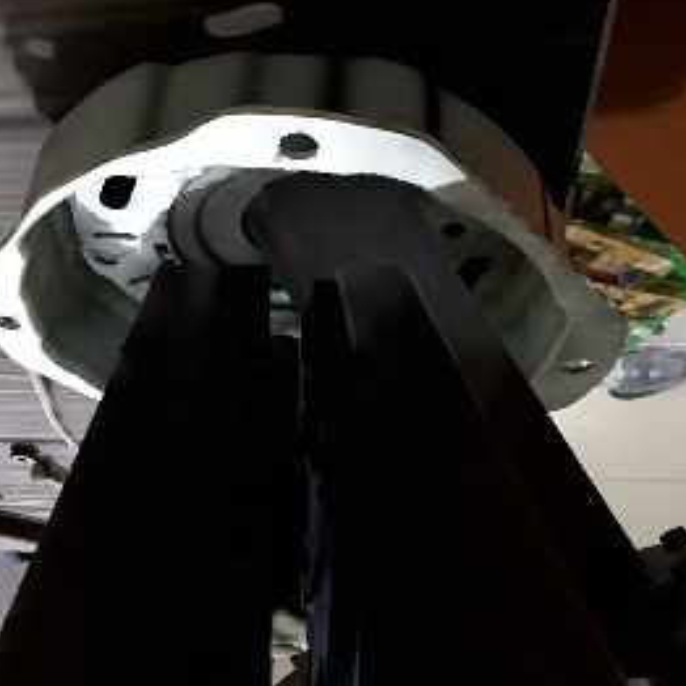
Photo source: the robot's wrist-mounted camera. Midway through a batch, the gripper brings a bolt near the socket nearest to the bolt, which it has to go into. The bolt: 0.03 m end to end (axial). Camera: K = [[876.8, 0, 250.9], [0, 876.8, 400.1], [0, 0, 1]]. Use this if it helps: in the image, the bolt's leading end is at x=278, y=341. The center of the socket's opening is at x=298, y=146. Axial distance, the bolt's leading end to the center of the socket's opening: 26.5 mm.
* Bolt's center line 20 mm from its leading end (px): x=278, y=532
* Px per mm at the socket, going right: 8.8
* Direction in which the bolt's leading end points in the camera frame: [0.02, -0.87, 0.49]
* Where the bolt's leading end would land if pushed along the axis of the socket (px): x=298, y=134
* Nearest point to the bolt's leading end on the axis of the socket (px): x=280, y=351
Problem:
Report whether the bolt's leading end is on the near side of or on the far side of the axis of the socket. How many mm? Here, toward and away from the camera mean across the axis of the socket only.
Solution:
Near side, 1.9 mm
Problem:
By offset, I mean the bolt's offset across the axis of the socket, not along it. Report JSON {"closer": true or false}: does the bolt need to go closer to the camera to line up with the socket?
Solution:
{"closer": false}
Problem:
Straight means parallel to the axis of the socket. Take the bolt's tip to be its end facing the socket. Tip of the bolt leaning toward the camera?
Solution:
No
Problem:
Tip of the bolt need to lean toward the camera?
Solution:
Yes
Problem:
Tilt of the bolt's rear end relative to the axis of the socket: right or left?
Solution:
Right
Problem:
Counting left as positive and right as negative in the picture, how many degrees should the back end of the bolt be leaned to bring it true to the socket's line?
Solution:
4°
